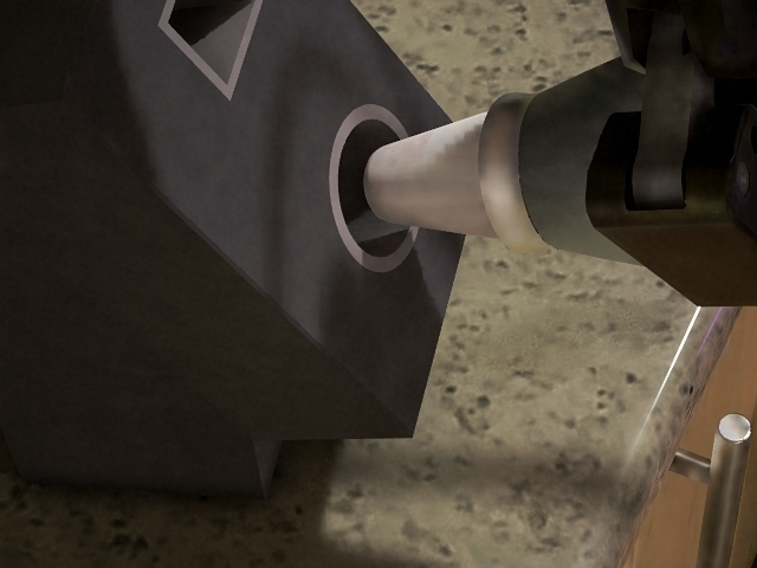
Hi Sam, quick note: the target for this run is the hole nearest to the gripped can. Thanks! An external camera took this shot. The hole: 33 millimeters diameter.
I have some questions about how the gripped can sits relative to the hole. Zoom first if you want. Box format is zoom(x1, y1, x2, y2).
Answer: zoom(250, 0, 660, 410)
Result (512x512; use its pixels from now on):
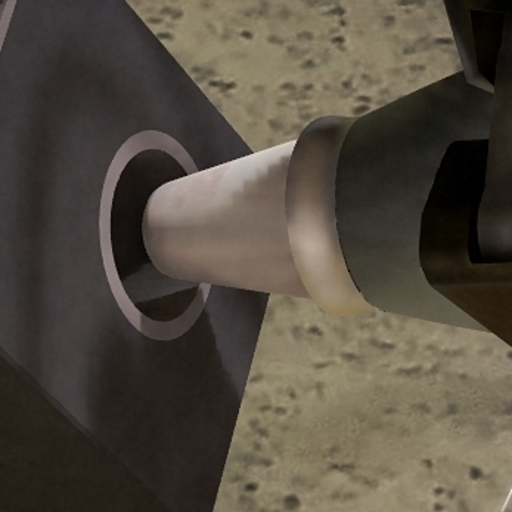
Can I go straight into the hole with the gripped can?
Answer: Yes. It's lined up and straight, so slide it straight in.
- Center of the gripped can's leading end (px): (159, 231)
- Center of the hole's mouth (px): (158, 235)
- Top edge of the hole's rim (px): (151, 148)
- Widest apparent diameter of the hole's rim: 173 px
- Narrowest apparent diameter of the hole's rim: 94 px
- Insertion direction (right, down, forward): [-0.84, 0.05, 0.55]
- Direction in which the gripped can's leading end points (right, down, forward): [-0.85, 0.05, 0.53]
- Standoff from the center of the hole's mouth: 0.03 cm
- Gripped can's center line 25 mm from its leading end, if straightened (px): (272, 222)
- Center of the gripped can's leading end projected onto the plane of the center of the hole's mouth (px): (158, 231)
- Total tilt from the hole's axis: 1°
